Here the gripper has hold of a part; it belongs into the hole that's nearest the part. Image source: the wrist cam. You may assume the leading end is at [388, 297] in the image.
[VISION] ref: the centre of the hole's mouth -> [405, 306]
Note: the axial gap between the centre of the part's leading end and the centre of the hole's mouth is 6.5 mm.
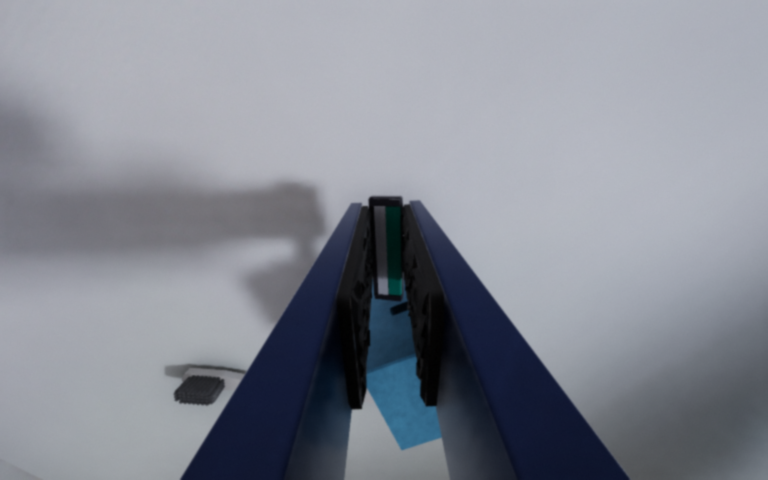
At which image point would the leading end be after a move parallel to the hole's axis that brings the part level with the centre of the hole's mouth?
[395, 311]

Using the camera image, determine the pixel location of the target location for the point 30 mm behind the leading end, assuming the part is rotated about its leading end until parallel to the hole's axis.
[356, 226]

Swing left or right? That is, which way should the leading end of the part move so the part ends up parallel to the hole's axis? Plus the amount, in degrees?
right, 19 degrees

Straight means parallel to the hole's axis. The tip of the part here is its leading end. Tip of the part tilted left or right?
Left

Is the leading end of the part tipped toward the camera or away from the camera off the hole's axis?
away

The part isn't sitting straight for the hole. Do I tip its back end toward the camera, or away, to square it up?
Away

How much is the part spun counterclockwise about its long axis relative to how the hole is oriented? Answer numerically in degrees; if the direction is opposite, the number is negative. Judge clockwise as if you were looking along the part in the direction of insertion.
-16

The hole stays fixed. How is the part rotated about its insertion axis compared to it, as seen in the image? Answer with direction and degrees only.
clockwise 16 degrees

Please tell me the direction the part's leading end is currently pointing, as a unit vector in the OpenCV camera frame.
[0.04, 0.93, 0.37]

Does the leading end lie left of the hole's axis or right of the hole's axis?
left
